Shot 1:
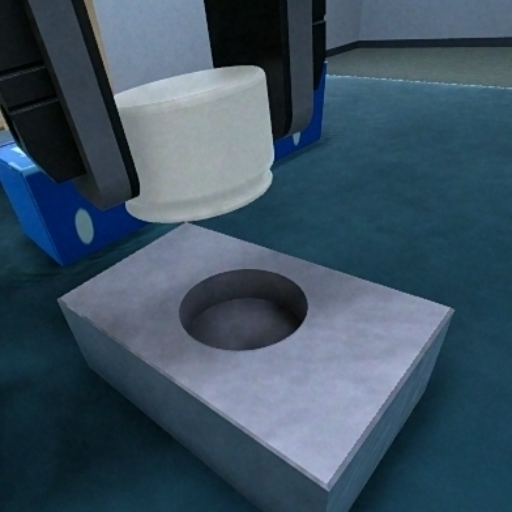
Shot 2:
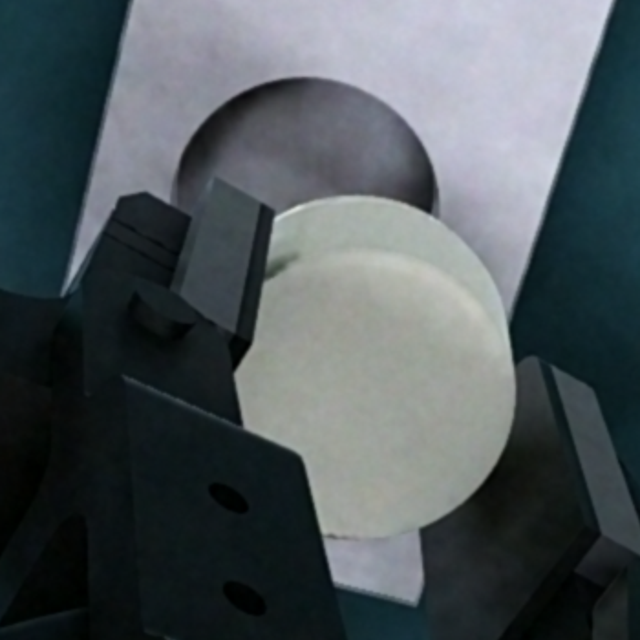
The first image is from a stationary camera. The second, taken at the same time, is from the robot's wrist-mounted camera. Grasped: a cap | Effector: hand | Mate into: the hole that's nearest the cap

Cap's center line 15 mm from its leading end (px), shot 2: (356,387)
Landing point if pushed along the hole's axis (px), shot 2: (347,251)
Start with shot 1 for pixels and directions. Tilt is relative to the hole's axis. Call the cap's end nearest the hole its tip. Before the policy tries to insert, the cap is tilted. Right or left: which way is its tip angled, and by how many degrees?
Right, 2.4 degrees
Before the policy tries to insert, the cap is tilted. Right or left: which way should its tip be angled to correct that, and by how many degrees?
Left, 2.4 degrees
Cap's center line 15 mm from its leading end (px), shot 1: (182,109)
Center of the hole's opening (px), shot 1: (241,304)
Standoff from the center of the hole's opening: 33.1 mm
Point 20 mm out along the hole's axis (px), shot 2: (303,254)
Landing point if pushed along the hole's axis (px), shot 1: (215,313)
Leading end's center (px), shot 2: (353,332)
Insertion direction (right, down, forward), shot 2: [0.02, -0.33, 0.95]
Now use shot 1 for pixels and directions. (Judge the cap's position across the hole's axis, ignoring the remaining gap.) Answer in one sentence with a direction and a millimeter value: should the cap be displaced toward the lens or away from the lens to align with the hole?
It should be displaced 2.2 mm away from the lens.
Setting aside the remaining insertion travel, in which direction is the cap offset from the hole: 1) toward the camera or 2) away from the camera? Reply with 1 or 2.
1
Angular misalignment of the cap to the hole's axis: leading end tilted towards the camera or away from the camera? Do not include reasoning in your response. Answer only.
Towards
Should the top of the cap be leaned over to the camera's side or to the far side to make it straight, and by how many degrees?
To the camera's side, 1.8 degrees.
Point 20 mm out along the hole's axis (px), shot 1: (235,237)
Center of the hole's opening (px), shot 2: (304,212)
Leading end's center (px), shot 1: (197,189)
